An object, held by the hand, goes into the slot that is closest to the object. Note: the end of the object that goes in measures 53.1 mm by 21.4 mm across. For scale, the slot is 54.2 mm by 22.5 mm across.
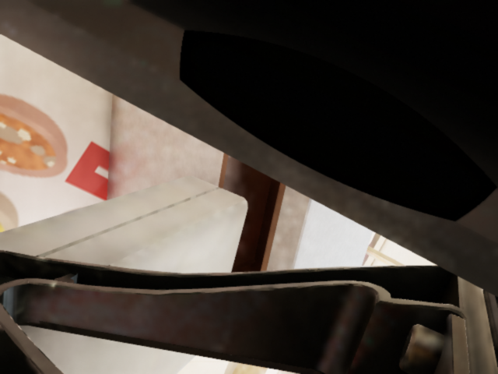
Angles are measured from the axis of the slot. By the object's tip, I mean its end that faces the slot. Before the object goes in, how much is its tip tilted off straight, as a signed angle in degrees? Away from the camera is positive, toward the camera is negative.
+16°
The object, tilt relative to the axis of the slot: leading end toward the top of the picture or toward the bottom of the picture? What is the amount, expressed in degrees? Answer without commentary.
6° up
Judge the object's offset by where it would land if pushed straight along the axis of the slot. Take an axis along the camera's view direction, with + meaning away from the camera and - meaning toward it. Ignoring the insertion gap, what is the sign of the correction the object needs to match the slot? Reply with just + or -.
-
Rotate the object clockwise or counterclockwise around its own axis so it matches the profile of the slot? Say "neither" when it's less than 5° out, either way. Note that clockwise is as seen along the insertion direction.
neither
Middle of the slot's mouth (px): (240, 234)
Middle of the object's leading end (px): (205, 258)
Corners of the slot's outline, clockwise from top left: (230, 146), (282, 173), (250, 317), (206, 283)
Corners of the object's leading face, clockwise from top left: (193, 176), (251, 200), (216, 335), (165, 307)
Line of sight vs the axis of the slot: 48°
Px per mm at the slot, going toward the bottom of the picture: 3.0
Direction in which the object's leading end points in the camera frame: [0.44, -0.20, 0.88]
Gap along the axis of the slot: 13 mm
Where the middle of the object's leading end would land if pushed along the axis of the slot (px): (232, 247)
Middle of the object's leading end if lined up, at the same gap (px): (212, 244)
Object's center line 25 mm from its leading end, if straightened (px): (139, 284)
